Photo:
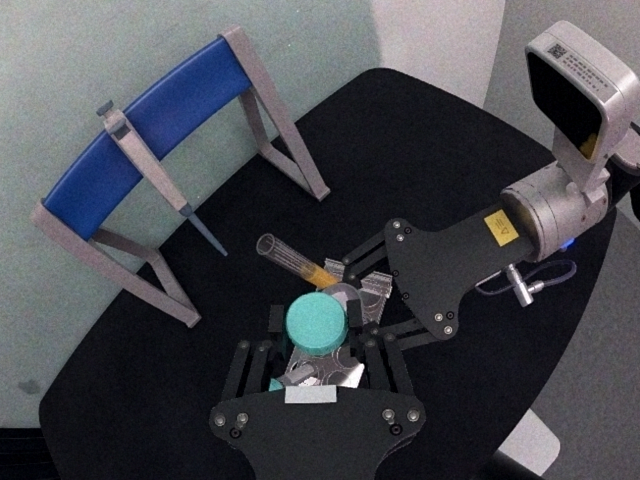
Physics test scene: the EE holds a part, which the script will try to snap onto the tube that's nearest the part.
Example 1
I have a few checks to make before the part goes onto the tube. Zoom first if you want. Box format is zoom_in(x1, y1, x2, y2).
zoom_in(260, 250, 430, 420)
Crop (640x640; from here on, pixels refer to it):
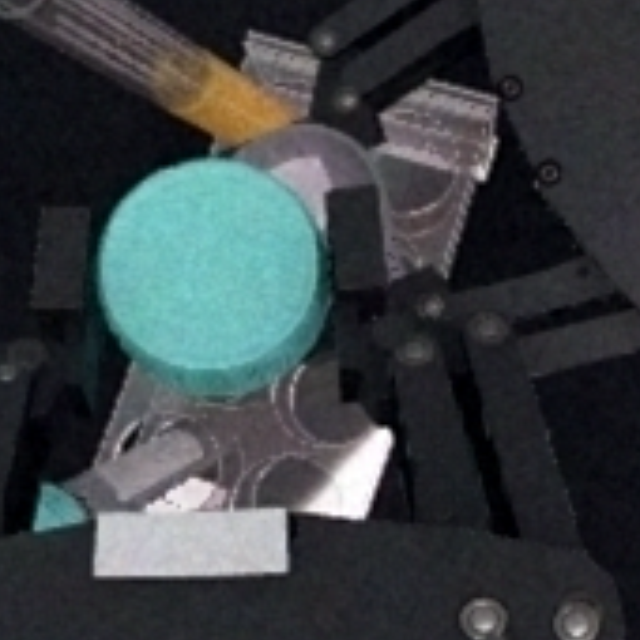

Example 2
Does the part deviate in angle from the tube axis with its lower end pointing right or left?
Left

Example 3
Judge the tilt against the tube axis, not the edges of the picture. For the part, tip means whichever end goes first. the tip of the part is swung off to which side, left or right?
left

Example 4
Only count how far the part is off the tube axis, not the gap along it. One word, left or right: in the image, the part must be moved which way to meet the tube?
right

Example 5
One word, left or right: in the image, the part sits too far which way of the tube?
left

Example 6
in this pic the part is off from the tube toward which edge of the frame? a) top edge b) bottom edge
b

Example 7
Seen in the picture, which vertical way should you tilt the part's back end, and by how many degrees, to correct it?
Down, 6.4°

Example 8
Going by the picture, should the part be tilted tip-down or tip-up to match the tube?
tip-up
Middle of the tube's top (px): [298, 207]
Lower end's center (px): [217, 287]
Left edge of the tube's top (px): [211, 211]
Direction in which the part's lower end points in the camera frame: [0.08, 0.52, 0.85]

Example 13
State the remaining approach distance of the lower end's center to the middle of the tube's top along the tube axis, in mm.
Hard to tell from nearly end-on: probably 2 to 20 mm. A look from the side would settle it.
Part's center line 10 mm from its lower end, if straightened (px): [203, 278]
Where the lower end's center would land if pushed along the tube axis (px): [225, 292]
